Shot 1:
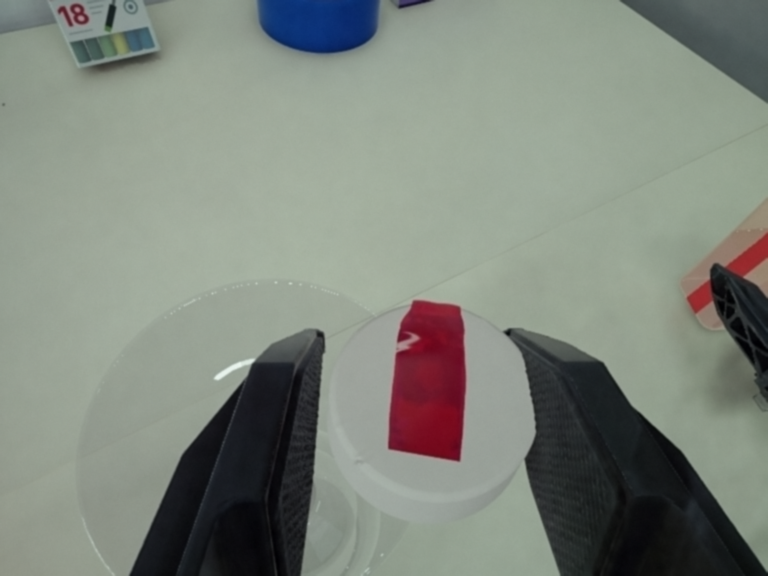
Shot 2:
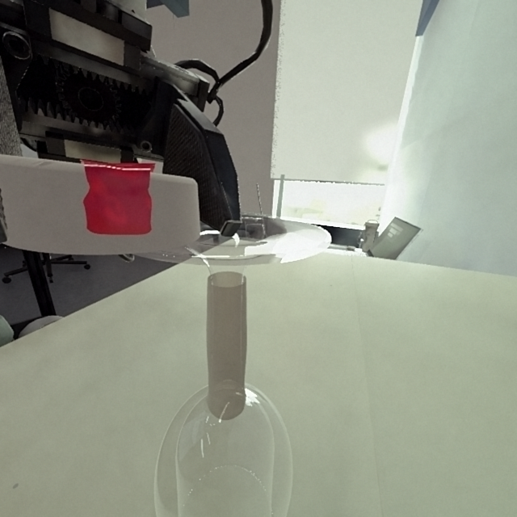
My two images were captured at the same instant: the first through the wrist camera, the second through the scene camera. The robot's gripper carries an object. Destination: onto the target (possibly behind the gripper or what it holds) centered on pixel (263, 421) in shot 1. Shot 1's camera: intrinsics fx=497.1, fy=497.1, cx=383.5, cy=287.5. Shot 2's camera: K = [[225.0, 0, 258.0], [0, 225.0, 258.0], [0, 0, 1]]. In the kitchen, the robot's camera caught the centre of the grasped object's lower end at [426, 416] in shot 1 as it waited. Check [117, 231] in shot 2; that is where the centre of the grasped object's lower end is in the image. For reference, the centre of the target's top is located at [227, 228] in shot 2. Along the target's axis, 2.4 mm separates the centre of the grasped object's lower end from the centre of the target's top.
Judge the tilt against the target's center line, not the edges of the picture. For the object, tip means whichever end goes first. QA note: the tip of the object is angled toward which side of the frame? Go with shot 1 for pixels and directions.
Right
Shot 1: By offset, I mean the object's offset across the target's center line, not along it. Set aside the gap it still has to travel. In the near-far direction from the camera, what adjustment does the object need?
Move it nearer the camera.
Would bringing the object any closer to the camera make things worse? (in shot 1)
No
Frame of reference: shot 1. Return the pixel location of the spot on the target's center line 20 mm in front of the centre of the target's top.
[250, 384]
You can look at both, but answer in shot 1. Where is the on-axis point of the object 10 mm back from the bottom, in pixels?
[431, 398]
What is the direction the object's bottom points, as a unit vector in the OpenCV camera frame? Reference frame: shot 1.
[-0.03, 0.56, 0.83]
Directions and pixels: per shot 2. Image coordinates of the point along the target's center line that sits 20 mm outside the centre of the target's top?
[227, 166]
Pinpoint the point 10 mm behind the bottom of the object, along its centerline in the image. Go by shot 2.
[114, 189]
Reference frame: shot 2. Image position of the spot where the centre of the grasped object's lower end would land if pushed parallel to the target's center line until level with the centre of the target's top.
[118, 240]
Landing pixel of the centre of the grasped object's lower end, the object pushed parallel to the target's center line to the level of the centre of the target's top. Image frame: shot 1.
[424, 420]
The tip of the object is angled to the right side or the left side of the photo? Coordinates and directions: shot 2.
It is angled to the left side.
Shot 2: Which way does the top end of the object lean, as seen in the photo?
Right
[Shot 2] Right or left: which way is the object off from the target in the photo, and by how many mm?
Left, 30 mm
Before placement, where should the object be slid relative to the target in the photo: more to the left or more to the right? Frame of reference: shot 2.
It should be slid more to the right.
